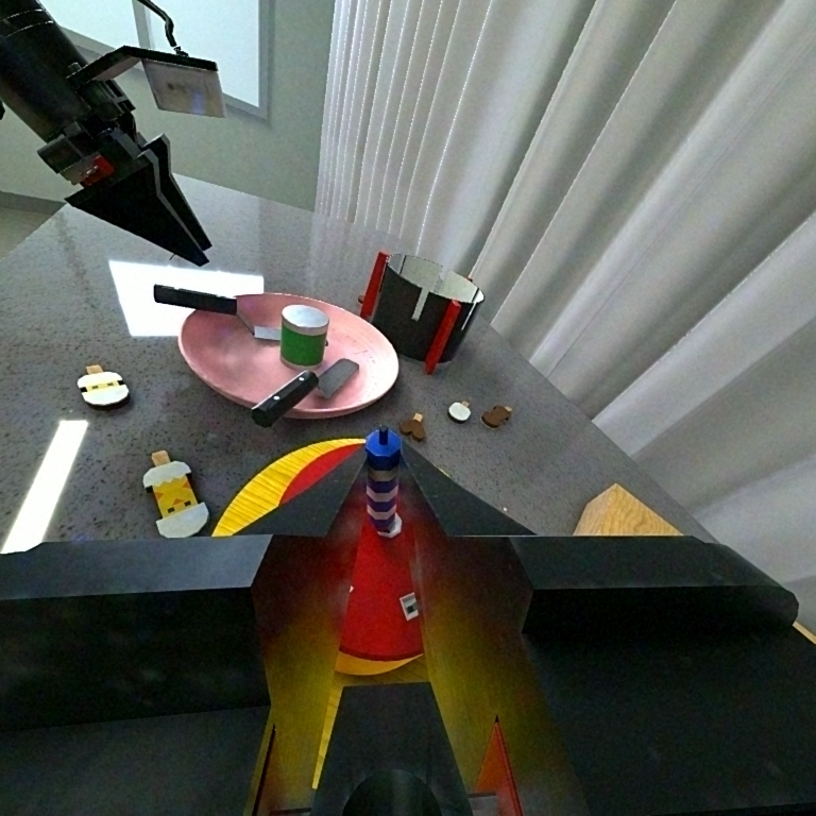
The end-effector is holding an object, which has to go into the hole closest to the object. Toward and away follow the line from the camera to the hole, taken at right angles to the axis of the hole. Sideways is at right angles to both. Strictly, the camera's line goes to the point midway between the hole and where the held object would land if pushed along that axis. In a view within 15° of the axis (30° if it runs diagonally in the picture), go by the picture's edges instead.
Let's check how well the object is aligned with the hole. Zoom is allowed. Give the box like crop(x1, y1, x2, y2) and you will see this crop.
crop(330, 450, 440, 560)
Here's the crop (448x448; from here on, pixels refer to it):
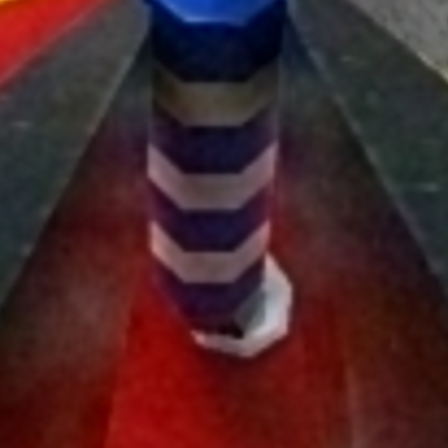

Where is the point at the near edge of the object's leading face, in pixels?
(194, 336)

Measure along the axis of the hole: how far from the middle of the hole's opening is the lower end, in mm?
2 mm

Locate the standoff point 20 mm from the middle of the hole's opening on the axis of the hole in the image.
(284, 209)

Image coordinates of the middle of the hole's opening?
(234, 294)

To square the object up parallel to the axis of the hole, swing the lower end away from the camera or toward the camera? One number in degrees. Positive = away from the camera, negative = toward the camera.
-7

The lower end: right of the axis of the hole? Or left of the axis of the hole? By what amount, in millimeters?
2 mm left

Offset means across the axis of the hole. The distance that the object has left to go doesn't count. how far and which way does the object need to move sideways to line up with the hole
2 mm right

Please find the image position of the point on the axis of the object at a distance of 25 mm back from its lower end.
(210, 197)

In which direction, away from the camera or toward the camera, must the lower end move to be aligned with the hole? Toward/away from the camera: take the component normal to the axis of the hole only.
away

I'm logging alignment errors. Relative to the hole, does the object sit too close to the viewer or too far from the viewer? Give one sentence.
It sits too close to the viewer.

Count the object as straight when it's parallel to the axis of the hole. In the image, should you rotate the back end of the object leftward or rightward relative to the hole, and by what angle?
Rightward, 13°

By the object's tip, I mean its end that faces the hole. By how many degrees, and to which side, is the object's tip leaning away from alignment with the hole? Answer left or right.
13 degrees, right

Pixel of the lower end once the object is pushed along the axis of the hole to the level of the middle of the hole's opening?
(204, 318)

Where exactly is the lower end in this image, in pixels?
(207, 311)
